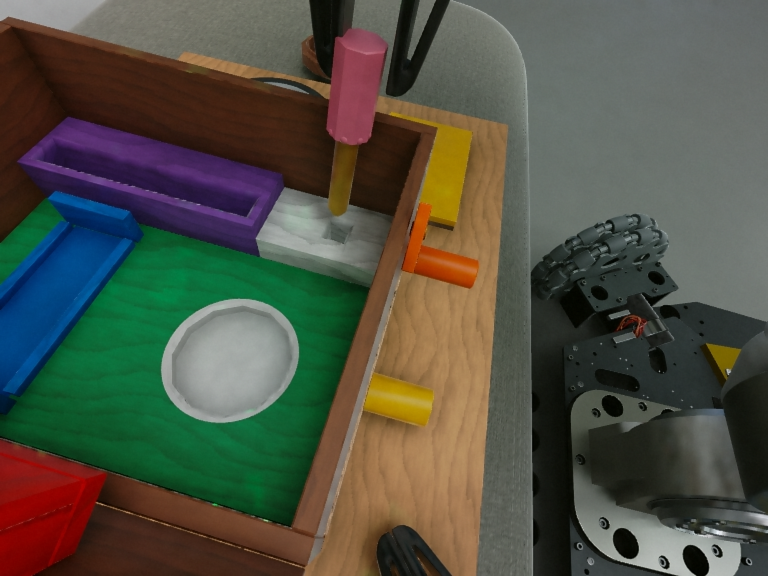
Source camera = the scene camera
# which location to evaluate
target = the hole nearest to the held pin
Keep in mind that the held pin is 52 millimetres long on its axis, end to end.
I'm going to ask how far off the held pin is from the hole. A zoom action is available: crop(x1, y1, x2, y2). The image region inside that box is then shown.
crop(250, 130, 410, 290)
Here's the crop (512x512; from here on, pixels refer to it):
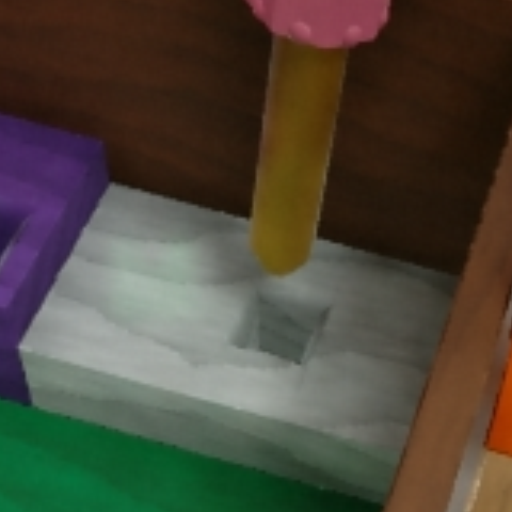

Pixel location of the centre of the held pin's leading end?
[277, 267]

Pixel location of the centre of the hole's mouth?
[279, 322]

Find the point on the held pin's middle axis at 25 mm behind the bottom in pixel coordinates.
[310, 51]

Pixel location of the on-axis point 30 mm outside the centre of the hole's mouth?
[282, 98]

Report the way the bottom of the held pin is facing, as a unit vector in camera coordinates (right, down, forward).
[-0.20, 0.58, 0.79]

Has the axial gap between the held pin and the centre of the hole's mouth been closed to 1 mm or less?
no

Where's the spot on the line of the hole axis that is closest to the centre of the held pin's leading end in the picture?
[280, 265]

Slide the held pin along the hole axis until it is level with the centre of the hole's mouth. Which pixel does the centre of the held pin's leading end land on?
[277, 323]

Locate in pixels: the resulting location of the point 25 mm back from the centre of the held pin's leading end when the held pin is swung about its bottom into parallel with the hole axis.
[280, 63]

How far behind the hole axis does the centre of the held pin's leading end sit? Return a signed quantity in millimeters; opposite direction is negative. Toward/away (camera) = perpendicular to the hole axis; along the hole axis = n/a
-0.3

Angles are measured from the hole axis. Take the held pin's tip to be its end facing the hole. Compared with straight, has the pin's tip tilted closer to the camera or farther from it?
Closer to the camera.

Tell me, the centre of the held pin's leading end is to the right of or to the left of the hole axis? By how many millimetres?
left, 0.2 mm

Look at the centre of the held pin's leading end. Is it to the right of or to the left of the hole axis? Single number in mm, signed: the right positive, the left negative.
-0.2

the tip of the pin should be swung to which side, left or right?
right

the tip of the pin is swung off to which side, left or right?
left
